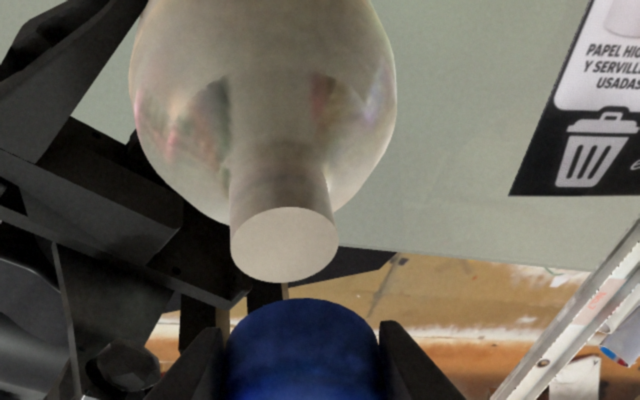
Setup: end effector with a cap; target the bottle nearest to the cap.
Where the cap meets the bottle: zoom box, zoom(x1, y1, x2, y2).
zoom(120, 80, 440, 400)
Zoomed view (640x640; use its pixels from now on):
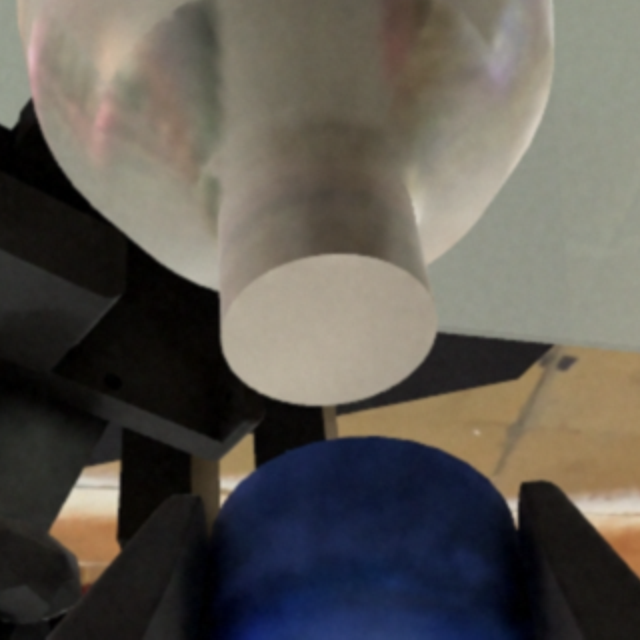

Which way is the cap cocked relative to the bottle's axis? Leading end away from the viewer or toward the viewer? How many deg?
11° away

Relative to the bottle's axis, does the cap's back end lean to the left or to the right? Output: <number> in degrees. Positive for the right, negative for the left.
-5

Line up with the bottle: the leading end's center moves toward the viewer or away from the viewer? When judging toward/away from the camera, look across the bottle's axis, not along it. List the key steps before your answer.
Leading end at [364, 554], bottle at [330, 334]
Gap along the axis ≈ 29.6 mm
Pushed straight on, it lands at [335, 323]
Its miss has a component of 10.4 px toward the viewer
Scale that way ≈ 6.26 px/mm
Offset = 10.4 / 6.26 = 1.7 mm
So: away

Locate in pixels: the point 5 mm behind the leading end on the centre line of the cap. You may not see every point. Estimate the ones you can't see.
[365, 596]

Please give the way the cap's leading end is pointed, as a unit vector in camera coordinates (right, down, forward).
[-0.04, -0.51, 0.86]

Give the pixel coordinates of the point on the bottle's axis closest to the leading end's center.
[358, 565]

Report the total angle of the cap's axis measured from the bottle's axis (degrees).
12
